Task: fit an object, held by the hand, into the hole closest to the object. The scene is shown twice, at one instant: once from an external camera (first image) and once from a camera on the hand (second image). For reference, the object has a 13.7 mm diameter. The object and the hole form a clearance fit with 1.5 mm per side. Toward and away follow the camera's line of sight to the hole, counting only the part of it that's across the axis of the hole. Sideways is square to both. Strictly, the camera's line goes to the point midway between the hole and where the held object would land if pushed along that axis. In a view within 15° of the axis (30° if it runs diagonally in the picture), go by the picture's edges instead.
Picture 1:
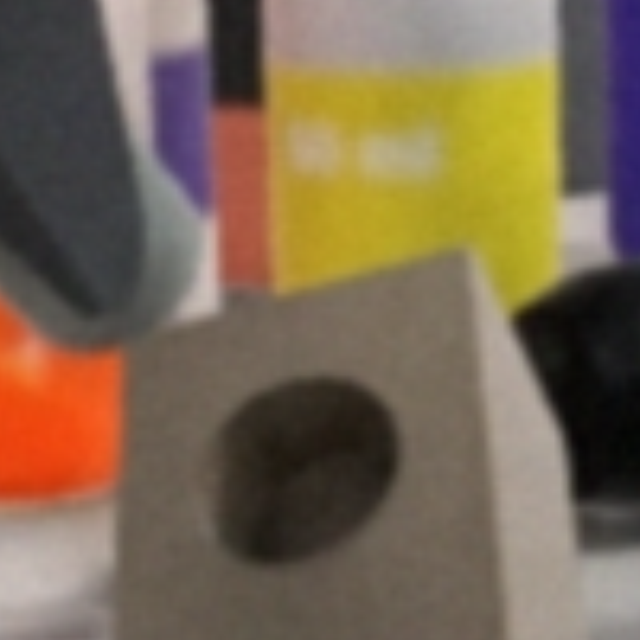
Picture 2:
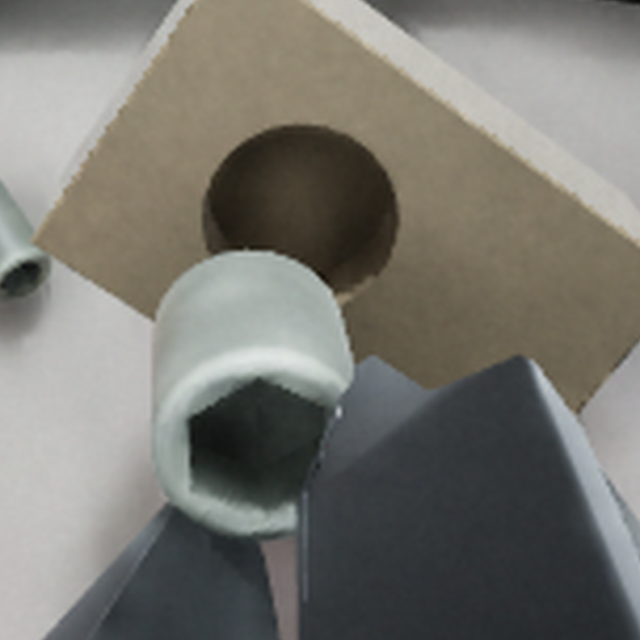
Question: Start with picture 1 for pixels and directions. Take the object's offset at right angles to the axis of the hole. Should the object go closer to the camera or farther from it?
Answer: Closer
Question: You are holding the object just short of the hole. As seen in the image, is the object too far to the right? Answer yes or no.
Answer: No
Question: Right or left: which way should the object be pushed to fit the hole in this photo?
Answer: It should be pushed to the right.
